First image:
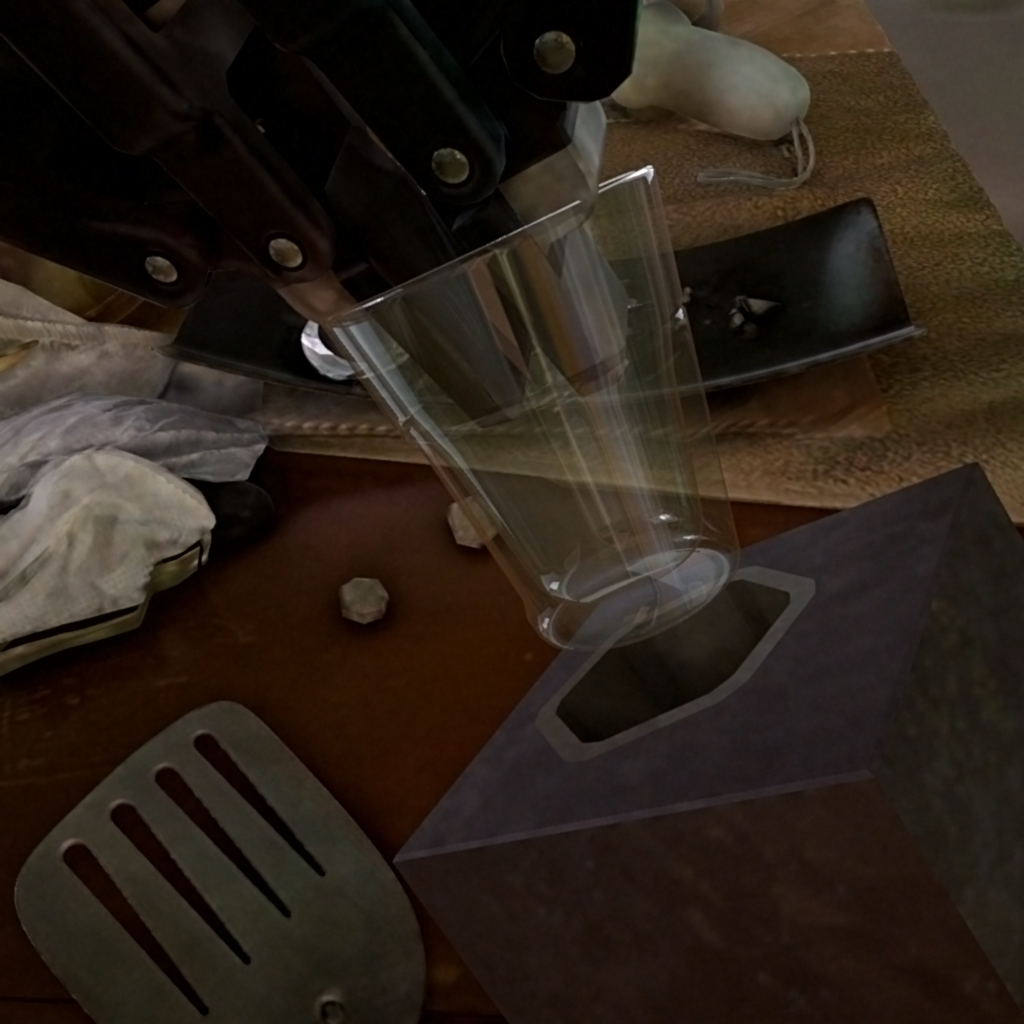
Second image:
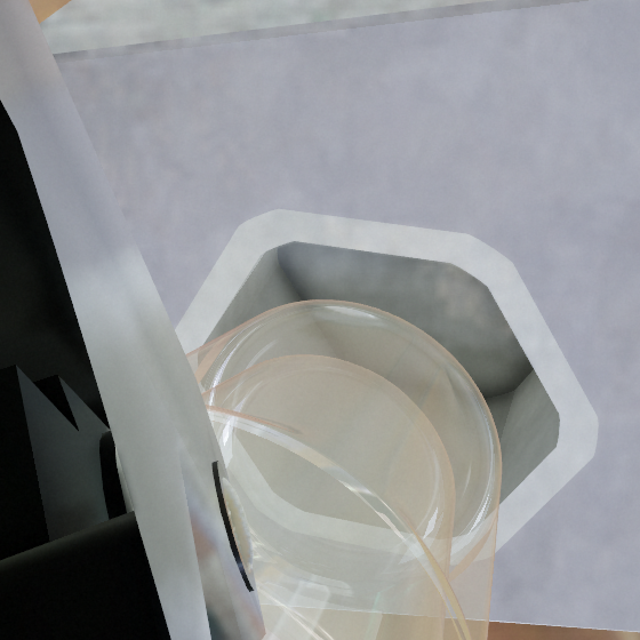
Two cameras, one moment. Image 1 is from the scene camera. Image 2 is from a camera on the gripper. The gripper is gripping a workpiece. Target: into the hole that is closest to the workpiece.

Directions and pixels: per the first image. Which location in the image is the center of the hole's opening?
(667, 655)
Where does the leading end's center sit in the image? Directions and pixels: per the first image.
(639, 595)
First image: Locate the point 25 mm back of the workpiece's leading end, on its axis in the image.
(580, 462)
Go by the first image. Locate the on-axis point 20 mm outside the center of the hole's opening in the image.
(605, 559)
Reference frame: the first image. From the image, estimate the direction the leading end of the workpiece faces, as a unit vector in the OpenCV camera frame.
[0.41, 0.87, 0.27]
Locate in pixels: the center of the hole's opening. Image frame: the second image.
(370, 398)
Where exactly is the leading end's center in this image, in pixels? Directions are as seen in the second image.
(347, 441)
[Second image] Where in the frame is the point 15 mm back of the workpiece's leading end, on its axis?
(304, 506)
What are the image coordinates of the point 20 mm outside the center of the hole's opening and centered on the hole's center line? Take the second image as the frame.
(323, 503)
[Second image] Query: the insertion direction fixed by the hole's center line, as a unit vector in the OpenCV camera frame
[0.32, -0.51, 0.80]
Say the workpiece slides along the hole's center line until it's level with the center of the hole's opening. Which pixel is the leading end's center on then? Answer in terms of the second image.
(376, 379)
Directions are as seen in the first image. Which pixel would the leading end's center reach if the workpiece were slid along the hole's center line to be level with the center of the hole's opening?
(678, 655)
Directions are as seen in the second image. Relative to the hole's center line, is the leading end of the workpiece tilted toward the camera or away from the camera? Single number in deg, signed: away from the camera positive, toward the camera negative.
9.7
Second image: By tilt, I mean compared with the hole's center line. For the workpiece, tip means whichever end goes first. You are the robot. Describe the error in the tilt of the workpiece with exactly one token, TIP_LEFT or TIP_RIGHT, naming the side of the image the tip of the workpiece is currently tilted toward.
TIP_RIGHT
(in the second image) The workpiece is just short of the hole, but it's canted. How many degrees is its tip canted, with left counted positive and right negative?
-4.9°
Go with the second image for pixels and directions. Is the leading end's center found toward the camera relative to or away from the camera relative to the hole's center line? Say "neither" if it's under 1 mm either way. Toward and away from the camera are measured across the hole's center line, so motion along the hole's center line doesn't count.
toward
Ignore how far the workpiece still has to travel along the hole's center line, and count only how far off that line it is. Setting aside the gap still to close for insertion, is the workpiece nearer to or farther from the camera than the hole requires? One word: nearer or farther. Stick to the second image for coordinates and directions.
nearer
